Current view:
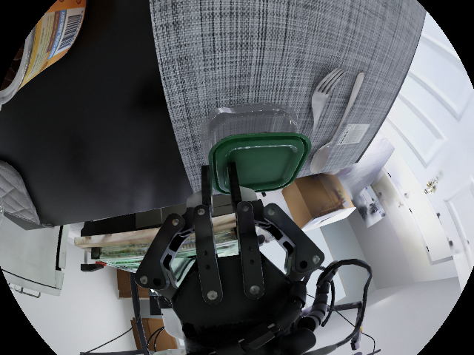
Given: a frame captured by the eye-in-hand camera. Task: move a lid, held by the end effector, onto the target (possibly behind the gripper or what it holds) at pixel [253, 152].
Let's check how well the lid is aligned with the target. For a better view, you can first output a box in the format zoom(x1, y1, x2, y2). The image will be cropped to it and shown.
zoom(170, 80, 320, 230)
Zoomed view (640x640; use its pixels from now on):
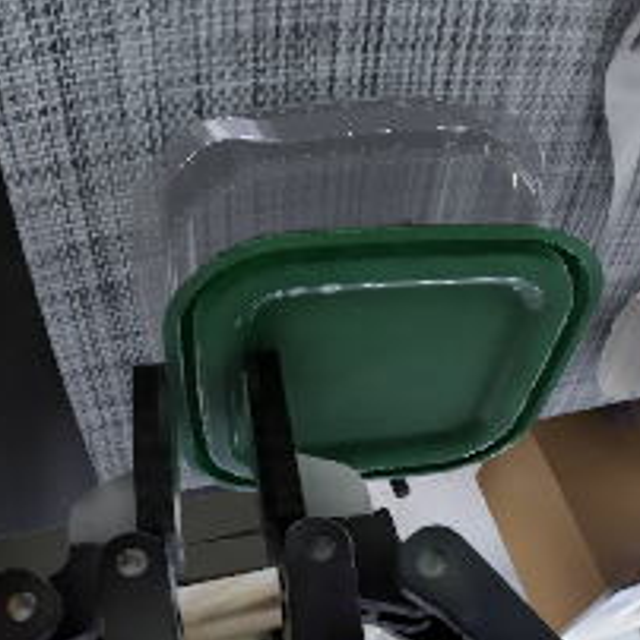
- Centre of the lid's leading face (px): [376, 366]
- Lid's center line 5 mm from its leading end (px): [380, 384]
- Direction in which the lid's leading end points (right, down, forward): [-0.13, -0.83, 0.55]
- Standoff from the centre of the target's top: 11.7 mm
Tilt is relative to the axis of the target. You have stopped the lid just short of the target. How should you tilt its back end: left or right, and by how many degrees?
Right, 7°
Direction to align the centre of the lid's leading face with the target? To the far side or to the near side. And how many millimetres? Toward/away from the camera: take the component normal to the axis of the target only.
6.7 mm to the near side
